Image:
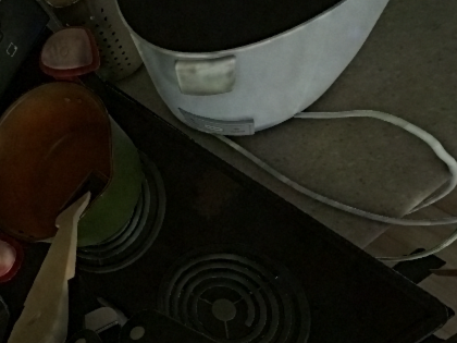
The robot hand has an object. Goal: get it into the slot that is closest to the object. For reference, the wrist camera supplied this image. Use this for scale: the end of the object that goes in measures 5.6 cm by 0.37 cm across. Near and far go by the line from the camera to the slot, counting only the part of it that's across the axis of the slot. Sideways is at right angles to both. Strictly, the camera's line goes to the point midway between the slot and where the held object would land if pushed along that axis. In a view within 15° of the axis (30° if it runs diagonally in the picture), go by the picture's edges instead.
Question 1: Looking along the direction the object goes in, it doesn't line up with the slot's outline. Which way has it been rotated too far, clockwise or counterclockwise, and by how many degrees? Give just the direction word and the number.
clockwise 13
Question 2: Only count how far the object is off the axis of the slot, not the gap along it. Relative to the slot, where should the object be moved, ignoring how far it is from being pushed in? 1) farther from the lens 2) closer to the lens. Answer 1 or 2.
2
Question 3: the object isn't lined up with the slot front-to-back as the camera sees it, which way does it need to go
forward, toward the camera
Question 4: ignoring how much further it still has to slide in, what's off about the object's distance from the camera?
it's too far
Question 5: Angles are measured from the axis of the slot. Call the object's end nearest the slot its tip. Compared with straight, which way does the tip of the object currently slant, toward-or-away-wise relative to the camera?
Away from the camera
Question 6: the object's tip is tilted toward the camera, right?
no
